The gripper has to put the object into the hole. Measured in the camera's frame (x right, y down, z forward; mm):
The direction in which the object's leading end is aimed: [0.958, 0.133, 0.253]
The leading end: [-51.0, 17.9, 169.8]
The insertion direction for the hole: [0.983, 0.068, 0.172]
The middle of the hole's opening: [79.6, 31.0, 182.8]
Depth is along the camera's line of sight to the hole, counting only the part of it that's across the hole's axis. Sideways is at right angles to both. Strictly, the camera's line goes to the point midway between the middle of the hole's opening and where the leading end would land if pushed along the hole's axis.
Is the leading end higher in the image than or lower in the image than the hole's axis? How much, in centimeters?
Higher, 0.53 cm
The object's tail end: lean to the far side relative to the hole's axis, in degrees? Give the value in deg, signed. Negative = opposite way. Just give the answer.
-5
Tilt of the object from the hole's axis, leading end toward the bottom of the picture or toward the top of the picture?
Down
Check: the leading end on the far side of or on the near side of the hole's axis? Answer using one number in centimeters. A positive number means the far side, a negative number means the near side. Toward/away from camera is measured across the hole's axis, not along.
0.91
